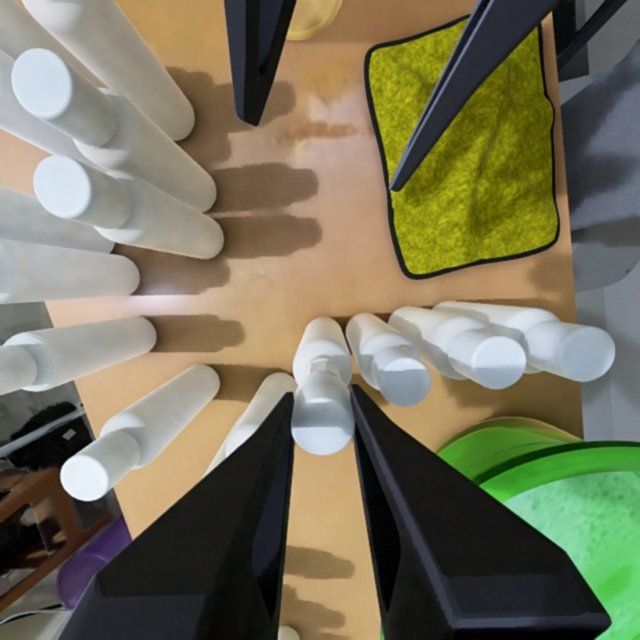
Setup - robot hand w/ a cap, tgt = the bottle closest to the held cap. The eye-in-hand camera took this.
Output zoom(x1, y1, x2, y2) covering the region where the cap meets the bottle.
zoom(260, 340, 360, 440)
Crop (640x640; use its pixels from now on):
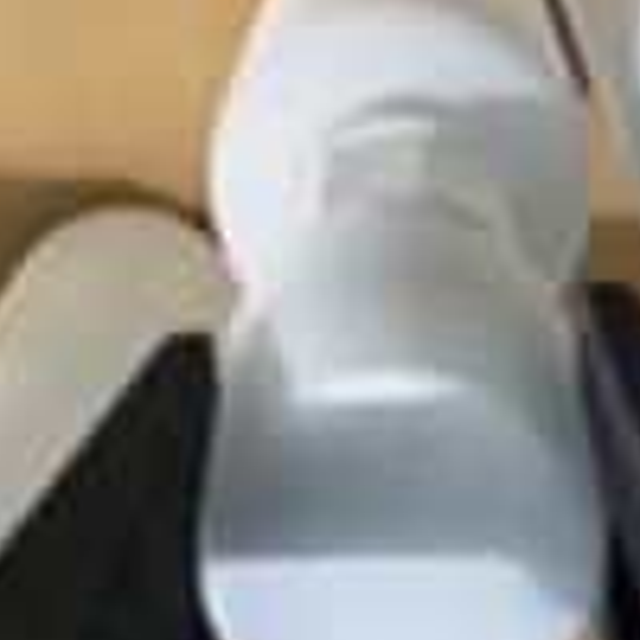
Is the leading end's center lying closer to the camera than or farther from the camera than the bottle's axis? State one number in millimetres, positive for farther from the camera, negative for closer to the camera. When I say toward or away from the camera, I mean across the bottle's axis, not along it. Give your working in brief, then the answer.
Leading end at (399,368), bottle at (400,311)
Gap along the axis ≈ 6.6 mm
Pushed straight on, it lands at (400,330)
Its miss has a component of 19.1 px farther from the camera
Scale that way ≈ 12.47 px/mm
Offset = 19.1 / 12.47 = 1.5 mm
Answer: 1.5
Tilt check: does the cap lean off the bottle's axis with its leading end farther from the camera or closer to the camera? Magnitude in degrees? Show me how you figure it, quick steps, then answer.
If it were straight, the cap would be seen about 25° from end-on
It's seen about 30° from end-on
Its back end leans 30 - 25 = 5° farther from the camera, so its leading end points closer to the camera
Answer: 5° closer
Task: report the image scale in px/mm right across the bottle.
13.1
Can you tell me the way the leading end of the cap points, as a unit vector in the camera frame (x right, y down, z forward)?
[0.00, -0.23, 0.97]
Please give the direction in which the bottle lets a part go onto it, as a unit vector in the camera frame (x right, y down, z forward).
[0.02, -0.15, 0.99]
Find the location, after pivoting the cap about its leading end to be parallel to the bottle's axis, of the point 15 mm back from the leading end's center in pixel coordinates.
(397,472)
